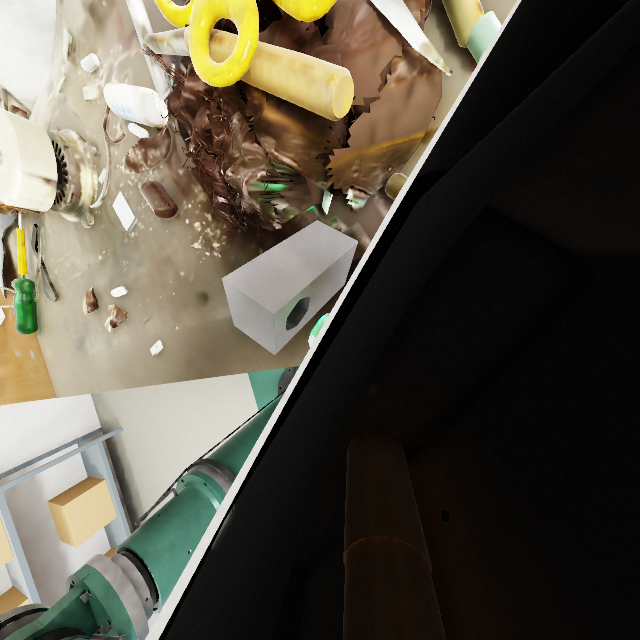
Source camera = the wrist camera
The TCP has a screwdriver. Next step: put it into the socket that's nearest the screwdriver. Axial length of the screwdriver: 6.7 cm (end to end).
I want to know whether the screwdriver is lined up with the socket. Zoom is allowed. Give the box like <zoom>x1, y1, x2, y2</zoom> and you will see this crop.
<zoom>270, 280, 370, 380</zoom>
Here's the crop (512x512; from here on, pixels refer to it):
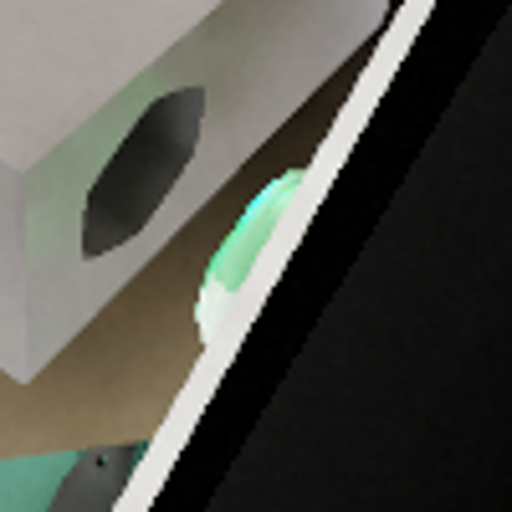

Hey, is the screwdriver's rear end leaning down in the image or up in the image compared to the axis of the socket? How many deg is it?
Down, 1°

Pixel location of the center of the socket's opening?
[145, 172]

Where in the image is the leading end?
[240, 237]

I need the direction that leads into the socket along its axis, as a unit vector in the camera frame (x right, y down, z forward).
[-0.81, -0.52, 0.25]

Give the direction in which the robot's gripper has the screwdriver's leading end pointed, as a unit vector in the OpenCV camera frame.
[-0.81, -0.54, 0.22]

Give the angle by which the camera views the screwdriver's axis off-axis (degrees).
78°

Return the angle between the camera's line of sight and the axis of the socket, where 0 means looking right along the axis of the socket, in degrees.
70°

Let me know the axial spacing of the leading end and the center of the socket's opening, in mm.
14 mm

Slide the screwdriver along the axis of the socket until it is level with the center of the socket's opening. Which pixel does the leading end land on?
[145, 175]

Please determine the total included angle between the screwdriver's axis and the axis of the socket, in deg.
2°
